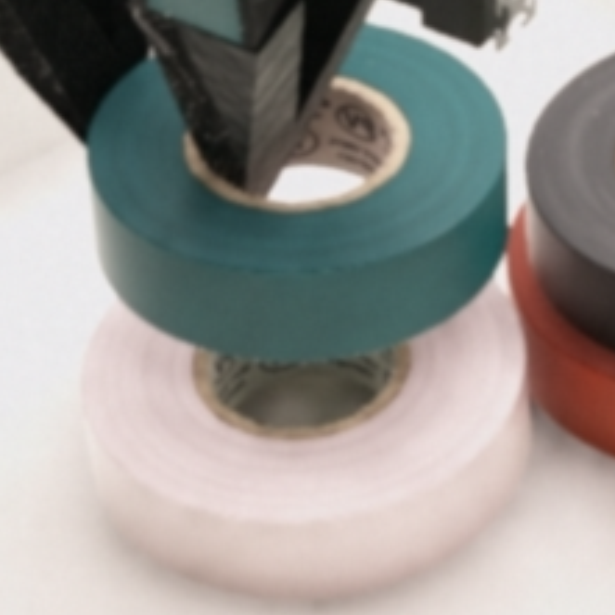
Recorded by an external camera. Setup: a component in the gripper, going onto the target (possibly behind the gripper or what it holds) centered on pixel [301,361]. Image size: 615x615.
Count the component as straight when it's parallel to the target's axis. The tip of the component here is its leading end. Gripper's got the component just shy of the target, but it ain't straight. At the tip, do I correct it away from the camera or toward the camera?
Away
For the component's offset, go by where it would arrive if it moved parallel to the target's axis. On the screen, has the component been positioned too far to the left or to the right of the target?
It has been positioned too far to the right.
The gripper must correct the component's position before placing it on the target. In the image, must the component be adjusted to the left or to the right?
To the left
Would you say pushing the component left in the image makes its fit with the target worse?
No
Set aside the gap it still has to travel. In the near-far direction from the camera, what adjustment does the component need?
Move it nearer the camera.
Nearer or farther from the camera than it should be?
farther
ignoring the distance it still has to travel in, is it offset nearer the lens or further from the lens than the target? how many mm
further from the lens, 11 mm
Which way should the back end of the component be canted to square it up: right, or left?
It should be canted left.
